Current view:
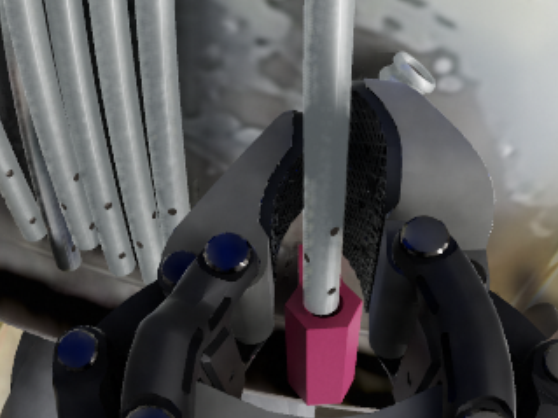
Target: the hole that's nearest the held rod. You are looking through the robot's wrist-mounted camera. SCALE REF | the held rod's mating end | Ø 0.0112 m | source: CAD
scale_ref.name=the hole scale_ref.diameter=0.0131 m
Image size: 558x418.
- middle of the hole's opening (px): (323, 302)
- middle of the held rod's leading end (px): (321, 302)
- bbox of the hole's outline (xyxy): [303, 288, 343, 317]
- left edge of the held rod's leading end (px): (303, 302)
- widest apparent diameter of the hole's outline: 40 px
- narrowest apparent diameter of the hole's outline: 30 px
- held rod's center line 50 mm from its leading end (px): (324, 177)
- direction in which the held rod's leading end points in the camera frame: [-0.02, 0.88, 0.47]
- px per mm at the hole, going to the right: 3.1
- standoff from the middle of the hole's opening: 2.3 mm
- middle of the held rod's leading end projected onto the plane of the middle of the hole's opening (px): (320, 307)
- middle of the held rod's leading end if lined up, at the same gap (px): (324, 298)
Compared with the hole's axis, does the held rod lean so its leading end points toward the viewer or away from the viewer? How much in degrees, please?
0°
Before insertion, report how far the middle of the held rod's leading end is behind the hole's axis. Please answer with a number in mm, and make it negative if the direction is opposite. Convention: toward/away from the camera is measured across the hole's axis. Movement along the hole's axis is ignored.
-2.1
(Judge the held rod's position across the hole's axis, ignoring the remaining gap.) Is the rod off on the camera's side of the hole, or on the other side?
the camera's side
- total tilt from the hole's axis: 0°
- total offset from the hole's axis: 2.3 mm
